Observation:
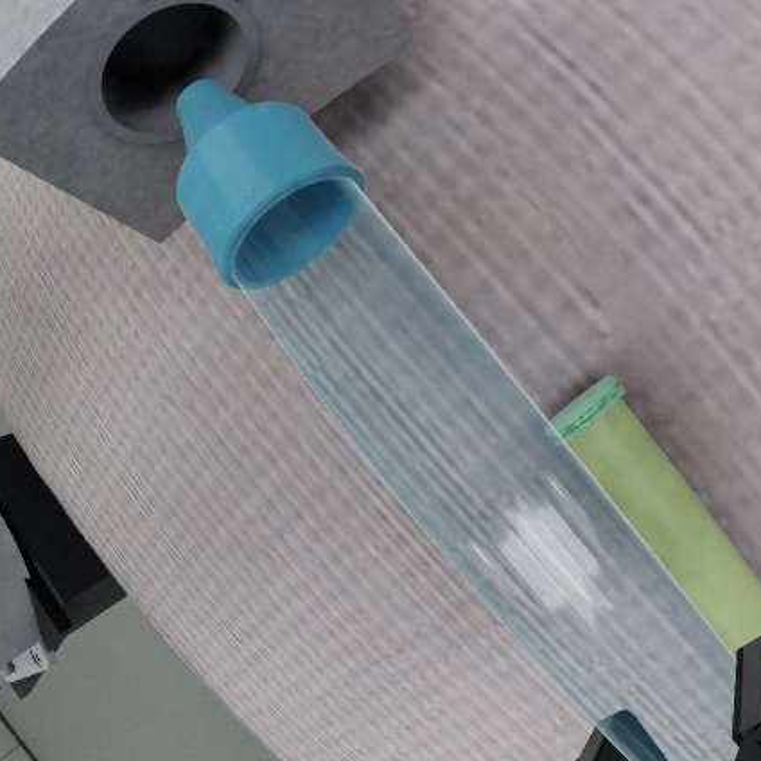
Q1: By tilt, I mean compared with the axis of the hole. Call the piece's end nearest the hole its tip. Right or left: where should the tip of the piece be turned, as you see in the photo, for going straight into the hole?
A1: right
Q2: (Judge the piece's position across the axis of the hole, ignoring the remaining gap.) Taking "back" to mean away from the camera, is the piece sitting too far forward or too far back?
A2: too far back
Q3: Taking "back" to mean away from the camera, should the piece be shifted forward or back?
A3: forward
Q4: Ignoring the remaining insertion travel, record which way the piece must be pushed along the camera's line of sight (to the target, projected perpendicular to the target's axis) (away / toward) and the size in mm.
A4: Toward, 7 mm
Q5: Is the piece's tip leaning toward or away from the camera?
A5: It's leaning toward the camera.
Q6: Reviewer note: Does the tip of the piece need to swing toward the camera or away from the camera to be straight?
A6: The tip needs to swing 8° away from the camera.
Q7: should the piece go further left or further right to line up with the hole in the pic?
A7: further left
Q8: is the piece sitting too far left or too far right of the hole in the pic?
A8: too far right
